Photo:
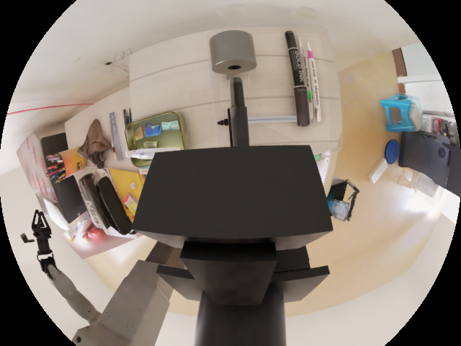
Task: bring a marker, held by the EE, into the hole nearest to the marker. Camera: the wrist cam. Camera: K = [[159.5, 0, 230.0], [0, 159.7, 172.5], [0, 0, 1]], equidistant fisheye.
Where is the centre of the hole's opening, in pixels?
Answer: x=234, y=67
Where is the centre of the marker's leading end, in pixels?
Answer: x=235, y=78
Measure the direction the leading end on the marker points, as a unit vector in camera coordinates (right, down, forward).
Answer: [-0.08, -0.97, -0.21]
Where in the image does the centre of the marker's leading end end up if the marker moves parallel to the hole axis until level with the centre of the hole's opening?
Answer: x=233, y=65
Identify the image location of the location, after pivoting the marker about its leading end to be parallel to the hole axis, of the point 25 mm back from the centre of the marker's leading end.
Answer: x=238, y=101
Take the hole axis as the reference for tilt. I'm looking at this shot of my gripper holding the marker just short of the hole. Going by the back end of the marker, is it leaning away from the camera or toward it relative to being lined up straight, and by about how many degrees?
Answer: Toward the camera, 6°
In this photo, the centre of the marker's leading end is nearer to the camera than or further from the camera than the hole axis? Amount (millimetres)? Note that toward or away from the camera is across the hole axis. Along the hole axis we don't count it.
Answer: Hard to tell from this view: somewhere between 19.0 mm nearer and 4.0 mm nearer. A closer look or another angle would help.
